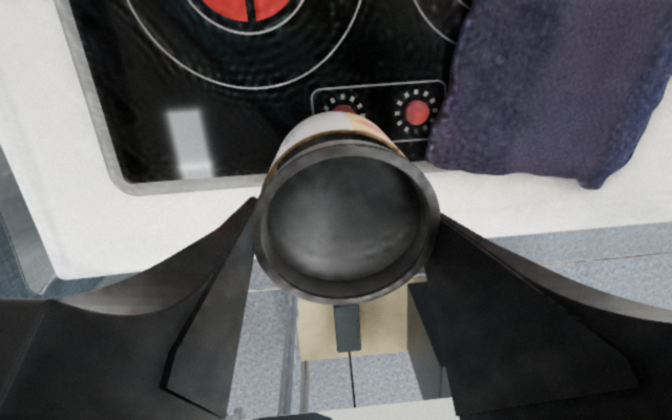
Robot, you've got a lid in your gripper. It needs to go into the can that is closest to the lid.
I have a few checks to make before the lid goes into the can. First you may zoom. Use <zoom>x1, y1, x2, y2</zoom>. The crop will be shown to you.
<zoom>180, 100, 460, 380</zoom>
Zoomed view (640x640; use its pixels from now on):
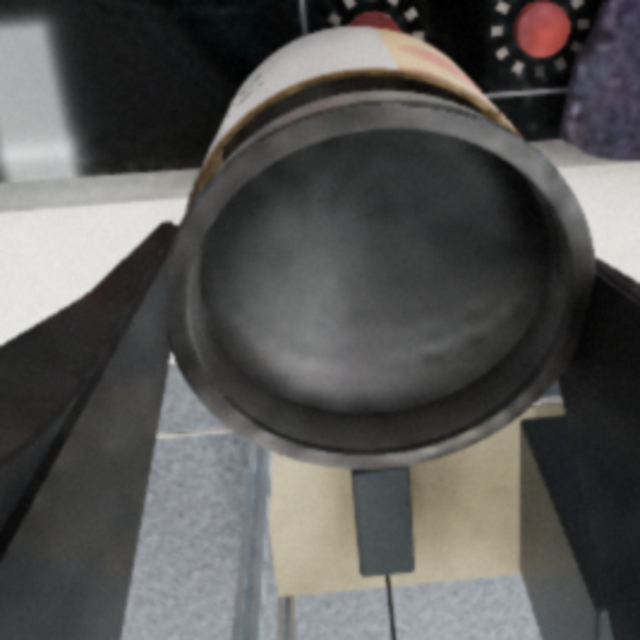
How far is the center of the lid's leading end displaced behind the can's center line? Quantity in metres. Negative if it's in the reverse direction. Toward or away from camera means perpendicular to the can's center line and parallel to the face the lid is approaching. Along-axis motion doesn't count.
-0.0009
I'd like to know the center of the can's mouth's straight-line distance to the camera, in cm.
14.7 cm
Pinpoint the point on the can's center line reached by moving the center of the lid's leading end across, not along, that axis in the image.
(374, 272)
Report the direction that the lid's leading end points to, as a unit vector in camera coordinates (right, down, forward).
[-0.09, -0.50, 0.86]
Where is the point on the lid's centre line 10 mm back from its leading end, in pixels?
(381, 301)
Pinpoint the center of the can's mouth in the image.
(371, 255)
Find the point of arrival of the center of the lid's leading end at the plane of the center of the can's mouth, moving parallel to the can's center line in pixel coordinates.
(371, 250)
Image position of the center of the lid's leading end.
(374, 267)
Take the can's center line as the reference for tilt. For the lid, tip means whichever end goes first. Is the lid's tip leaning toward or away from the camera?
It's leaning toward the camera.
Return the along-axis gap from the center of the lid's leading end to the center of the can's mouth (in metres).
0.0071 m
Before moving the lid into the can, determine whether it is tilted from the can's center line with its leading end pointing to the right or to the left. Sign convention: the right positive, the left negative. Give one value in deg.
-1
